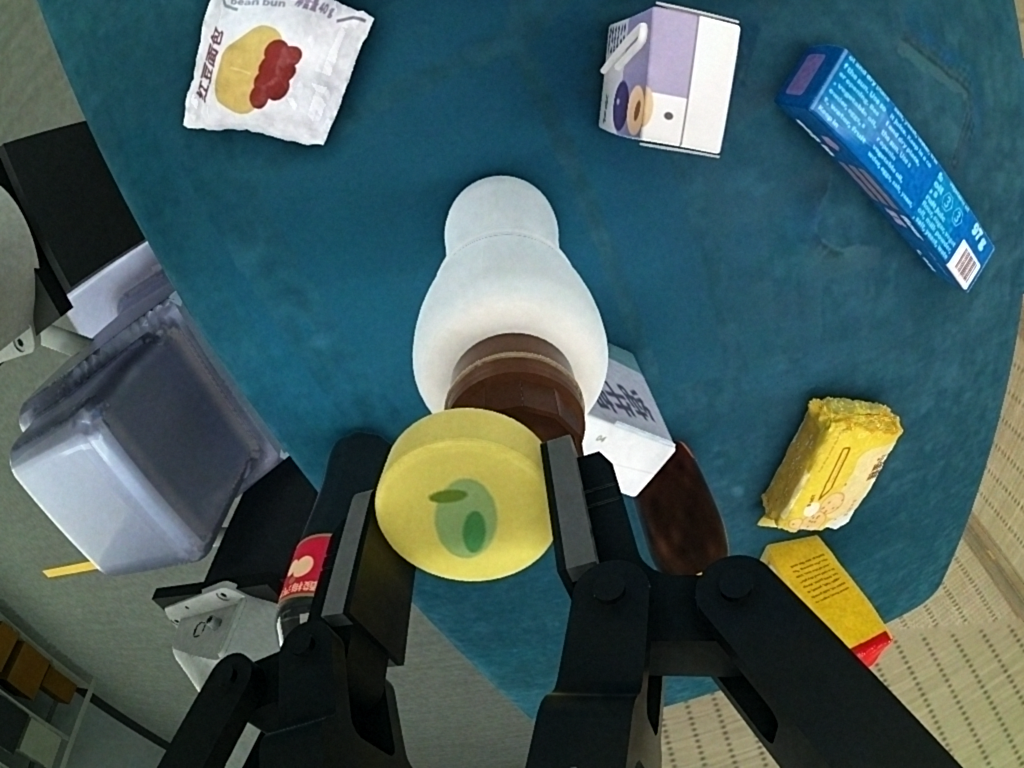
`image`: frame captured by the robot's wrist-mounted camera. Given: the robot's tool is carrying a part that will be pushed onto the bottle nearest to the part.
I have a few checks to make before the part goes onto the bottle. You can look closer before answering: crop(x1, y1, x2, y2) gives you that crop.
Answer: crop(300, 220, 720, 640)
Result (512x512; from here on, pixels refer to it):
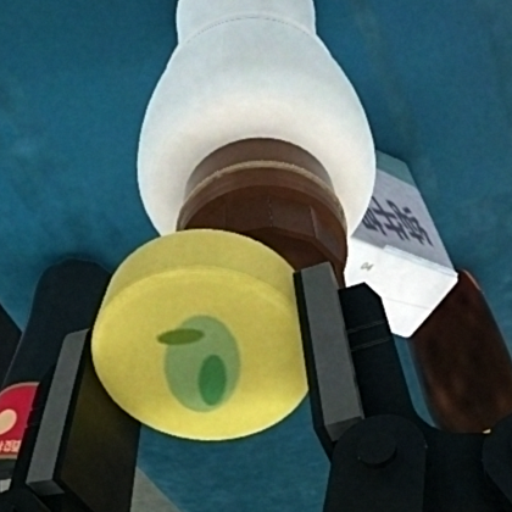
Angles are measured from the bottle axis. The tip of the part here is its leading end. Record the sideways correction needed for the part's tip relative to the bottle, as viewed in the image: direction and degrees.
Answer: Left, 3°
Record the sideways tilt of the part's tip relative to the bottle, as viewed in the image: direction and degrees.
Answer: Right, 3°
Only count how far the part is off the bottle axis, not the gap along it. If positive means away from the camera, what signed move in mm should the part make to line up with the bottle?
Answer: +2.2 mm
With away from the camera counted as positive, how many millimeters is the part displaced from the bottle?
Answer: -2.2 mm
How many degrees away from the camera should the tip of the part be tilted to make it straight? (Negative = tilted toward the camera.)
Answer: -6°
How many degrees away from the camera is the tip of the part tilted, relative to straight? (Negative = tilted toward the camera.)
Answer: 6°
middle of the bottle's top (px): (265, 294)
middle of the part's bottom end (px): (208, 316)
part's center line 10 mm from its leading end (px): (204, 349)
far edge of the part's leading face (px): (211, 392)
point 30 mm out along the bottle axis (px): (273, 406)
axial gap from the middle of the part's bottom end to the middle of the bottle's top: 8.9 mm
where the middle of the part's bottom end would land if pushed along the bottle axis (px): (209, 287)
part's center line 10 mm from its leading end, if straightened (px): (206, 353)
